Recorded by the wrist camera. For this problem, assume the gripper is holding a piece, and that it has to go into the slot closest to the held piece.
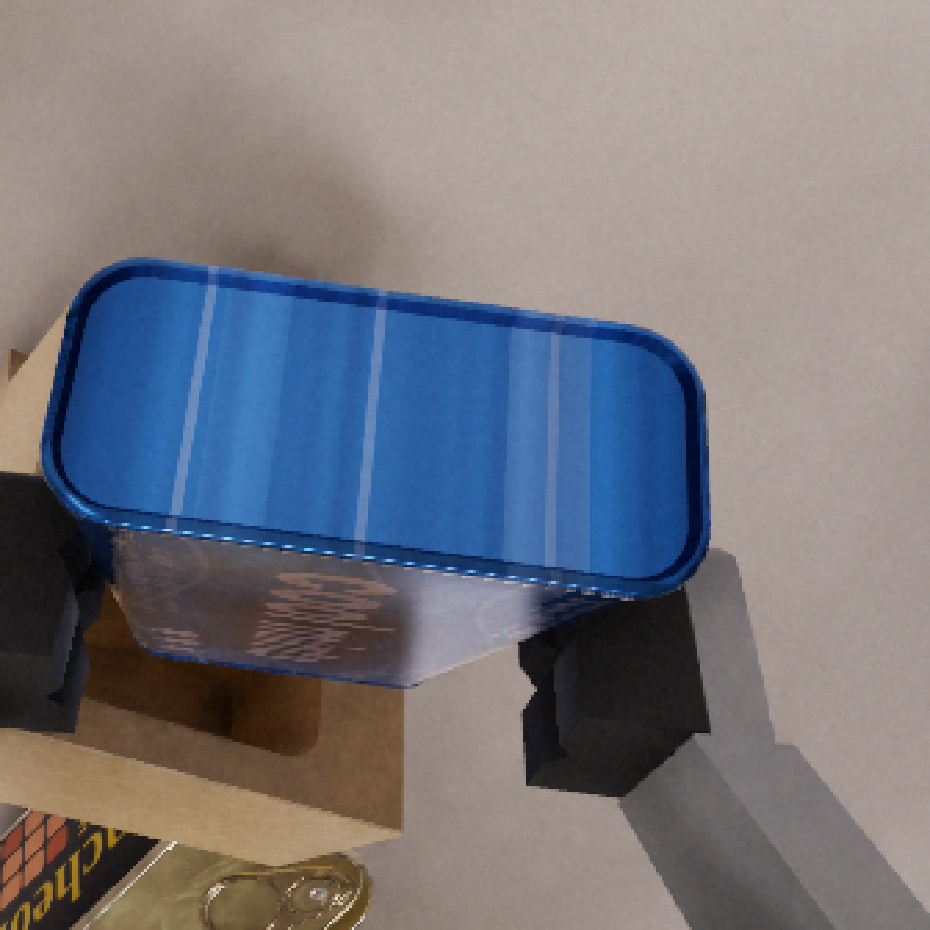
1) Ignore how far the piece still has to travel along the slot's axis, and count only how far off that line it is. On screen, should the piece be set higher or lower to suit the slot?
lower
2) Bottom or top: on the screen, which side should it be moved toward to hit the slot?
bottom
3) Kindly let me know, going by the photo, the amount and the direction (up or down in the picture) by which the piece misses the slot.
Up, 2 mm
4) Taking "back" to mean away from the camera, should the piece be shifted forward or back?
forward
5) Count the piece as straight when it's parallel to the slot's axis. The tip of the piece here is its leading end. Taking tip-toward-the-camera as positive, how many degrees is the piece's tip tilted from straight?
-31 degrees
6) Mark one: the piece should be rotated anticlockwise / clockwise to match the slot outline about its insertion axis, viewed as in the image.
clockwise
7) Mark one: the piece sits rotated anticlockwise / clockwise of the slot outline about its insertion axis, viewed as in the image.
anticlockwise
